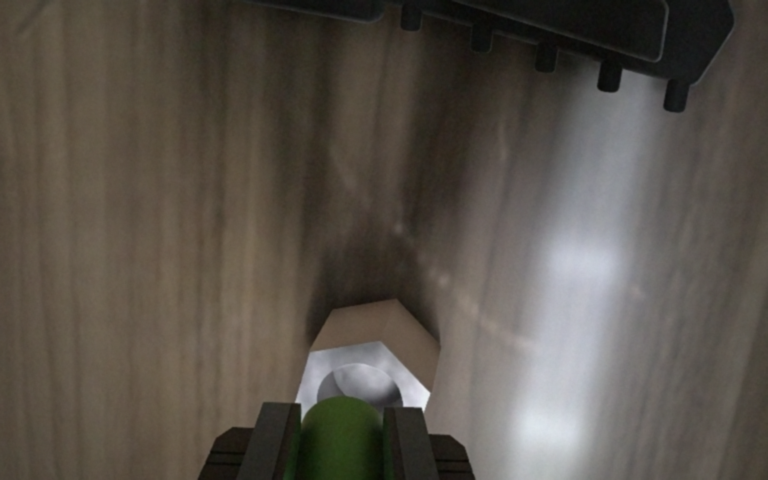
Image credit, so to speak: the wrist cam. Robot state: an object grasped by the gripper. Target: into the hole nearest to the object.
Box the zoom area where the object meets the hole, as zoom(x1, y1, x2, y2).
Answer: zoom(220, 200, 500, 480)
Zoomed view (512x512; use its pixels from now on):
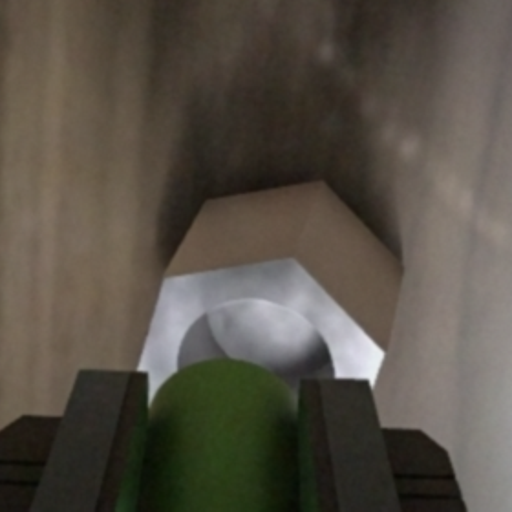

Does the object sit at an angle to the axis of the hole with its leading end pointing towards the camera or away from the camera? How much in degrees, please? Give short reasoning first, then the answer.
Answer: Leading end at [224, 421]
10 mm back along its center line: [221, 484]
If it were straight, that would be at [205, 472]
The difference has a component of 6.6 px away from the camera
At about 8.81 px/mm, that's 6.6 / 8.81 = 0.7 mm
Its back end leans asin(0.7 / 10) = 4° that way, so its leading end points towards the camera
So: Towards, 4 deg

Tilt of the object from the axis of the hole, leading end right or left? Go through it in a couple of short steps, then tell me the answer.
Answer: Leading end at [224, 421]
10 mm back along its center line: [221, 484]
If it were straight, that would be at [205, 472]
The difference has a component of 19.6 px right
At about 10.2 px/mm, that's 19.6 / 10.2 = 1.9 mm
Its back end leans asin(1.9 / 10) = 11° that way, so its leading end points left
So: Left

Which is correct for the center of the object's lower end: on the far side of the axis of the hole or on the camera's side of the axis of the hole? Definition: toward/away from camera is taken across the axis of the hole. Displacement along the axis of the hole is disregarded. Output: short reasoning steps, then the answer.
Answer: Leading end at [224, 421], hole at [255, 372]
Gap along the axis ≈ 20.9 mm
Pushed straight in, it lands at [259, 332]
Its miss has a component of 38.5 px towards the camera
Scale that way ≈ 7.59 px/mm
Offset = 38.5 / 7.59 = 5.1 mm
So: Camera's side

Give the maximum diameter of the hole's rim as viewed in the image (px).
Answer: 161 px

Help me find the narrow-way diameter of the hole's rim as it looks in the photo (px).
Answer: 141 px

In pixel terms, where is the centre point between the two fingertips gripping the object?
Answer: [220, 496]

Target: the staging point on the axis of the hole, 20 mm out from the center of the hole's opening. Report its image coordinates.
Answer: [222, 460]

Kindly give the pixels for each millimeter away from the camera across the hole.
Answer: 7.5

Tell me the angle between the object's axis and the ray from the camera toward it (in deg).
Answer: 37 deg
